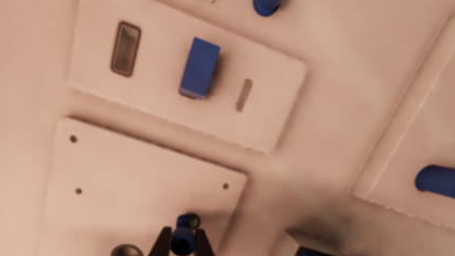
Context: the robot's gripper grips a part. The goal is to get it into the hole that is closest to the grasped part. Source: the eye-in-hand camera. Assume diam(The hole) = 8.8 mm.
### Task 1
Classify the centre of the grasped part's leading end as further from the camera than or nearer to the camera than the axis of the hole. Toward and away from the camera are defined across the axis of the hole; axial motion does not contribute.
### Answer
nearer
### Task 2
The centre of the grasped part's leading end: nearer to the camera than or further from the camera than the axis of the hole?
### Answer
nearer
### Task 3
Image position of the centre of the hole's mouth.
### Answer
[190, 222]
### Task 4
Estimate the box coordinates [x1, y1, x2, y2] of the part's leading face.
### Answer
[176, 214, 189, 226]
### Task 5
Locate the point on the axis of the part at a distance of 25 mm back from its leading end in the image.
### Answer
[183, 243]
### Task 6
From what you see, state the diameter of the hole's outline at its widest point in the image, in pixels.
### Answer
14 px
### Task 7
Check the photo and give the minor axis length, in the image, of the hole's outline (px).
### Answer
13 px
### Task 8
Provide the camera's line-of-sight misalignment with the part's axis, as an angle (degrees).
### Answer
26.4°
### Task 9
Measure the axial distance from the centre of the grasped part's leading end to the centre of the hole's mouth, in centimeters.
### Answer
0.27 cm
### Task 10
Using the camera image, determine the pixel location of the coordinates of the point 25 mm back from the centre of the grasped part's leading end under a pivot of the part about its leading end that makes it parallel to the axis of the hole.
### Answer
[182, 243]
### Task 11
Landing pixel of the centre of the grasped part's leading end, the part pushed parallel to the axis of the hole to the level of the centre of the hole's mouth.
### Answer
[183, 218]
